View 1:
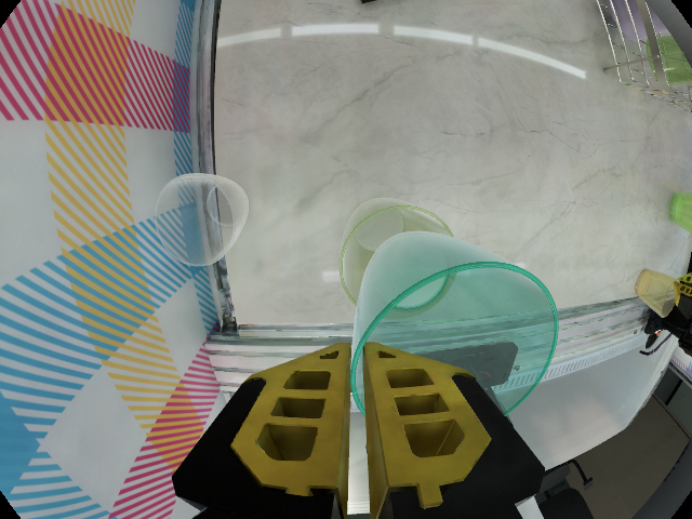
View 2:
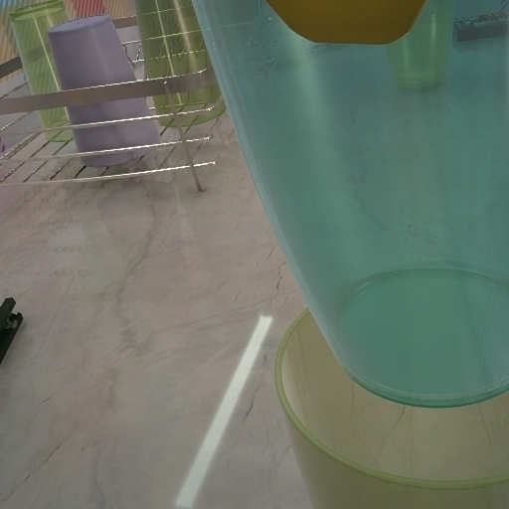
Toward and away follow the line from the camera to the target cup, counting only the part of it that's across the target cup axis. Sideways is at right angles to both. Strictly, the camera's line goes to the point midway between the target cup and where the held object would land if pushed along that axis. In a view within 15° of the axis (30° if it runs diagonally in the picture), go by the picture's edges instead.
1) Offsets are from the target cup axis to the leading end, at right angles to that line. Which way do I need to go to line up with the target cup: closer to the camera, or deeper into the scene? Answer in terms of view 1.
Closer to the camera.
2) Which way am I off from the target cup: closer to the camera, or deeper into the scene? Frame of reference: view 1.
Deeper into the scene.
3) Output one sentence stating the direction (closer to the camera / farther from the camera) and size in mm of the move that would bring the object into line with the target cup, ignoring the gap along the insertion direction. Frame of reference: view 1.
Move it 4 mm closer to the camera.
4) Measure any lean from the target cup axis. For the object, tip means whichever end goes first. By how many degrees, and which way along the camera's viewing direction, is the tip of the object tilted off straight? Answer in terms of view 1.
3° away from the camera
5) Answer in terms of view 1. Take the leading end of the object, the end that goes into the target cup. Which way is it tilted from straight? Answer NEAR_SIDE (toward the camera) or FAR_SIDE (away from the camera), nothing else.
FAR_SIDE
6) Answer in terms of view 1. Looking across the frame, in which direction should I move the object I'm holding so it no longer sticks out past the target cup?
To the left.
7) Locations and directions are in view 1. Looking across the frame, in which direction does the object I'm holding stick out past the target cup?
To the right.
